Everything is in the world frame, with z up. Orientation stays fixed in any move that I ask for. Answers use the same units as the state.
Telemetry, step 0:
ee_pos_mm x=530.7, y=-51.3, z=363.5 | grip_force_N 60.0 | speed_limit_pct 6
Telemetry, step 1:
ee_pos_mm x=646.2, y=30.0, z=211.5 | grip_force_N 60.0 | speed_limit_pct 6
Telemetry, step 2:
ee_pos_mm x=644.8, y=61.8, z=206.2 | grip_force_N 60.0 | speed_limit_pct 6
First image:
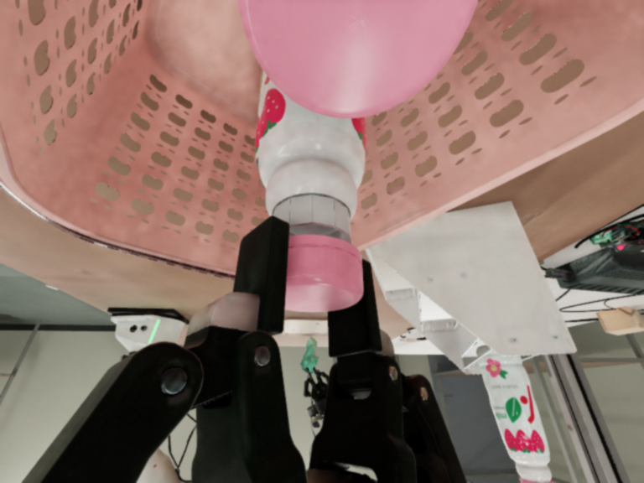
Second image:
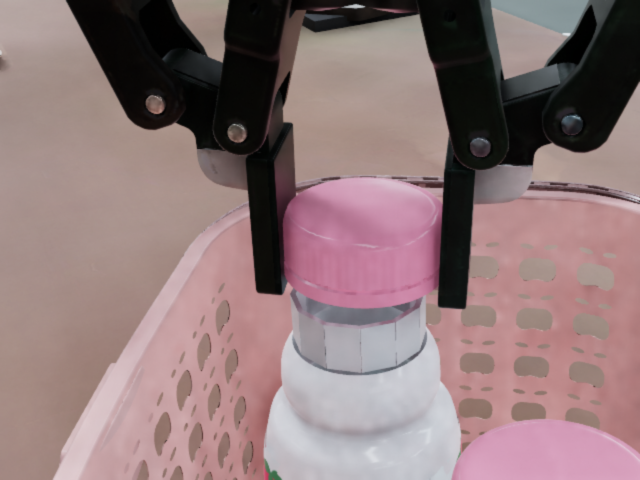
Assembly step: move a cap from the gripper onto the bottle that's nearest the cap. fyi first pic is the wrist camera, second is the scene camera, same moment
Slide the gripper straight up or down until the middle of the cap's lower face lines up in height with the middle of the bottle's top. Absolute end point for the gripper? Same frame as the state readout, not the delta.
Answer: x=644.8, y=61.8, z=197.5
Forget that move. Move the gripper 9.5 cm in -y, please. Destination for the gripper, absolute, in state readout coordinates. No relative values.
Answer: x=644.8, y=-33.2, z=206.2
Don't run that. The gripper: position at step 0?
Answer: x=530.7, y=-51.3, z=363.5
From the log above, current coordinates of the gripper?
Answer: x=644.8, y=61.8, z=206.2
